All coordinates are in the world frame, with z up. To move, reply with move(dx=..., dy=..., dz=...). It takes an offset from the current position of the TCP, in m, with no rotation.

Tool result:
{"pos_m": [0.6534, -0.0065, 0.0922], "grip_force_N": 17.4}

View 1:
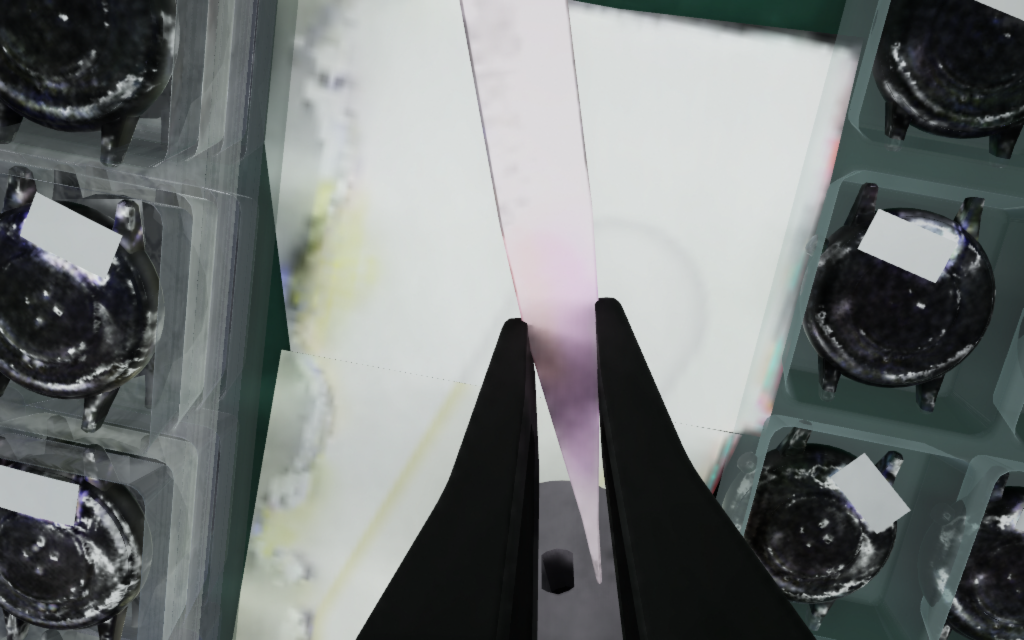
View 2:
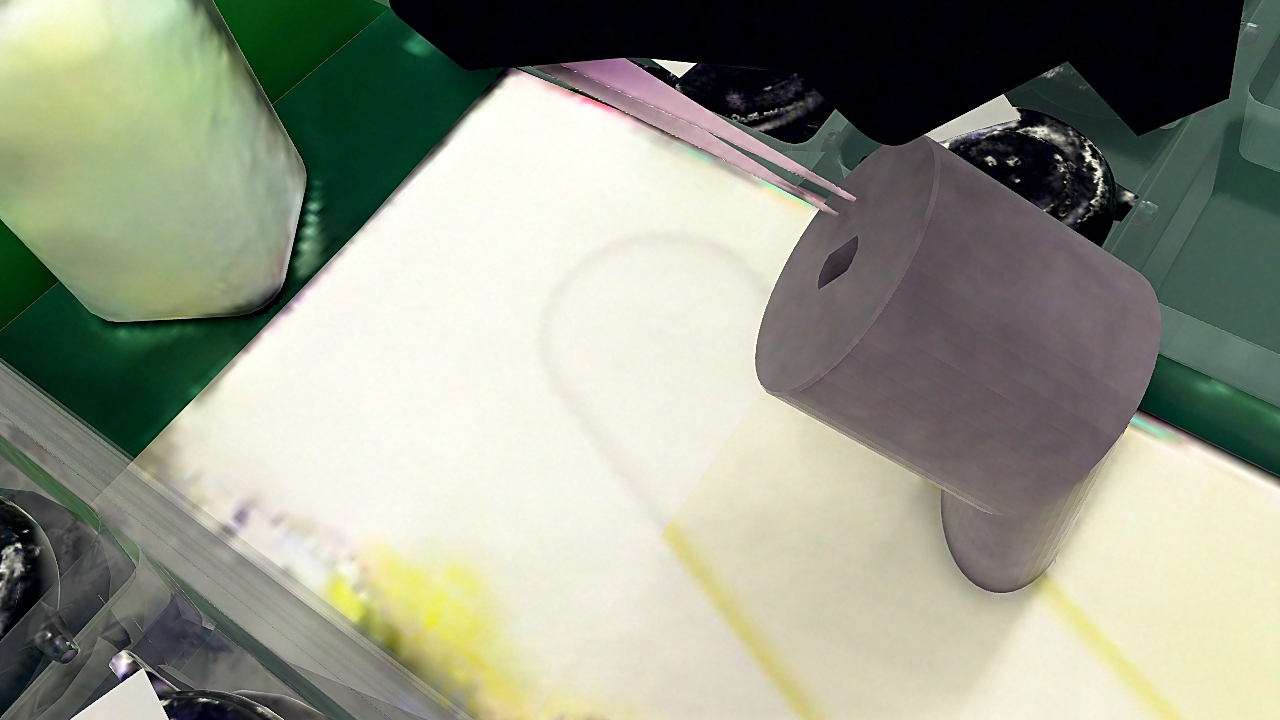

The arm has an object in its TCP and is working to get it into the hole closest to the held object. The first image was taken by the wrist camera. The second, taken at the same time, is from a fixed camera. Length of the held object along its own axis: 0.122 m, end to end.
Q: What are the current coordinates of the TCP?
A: [0.6534, -0.0065, 0.0922]
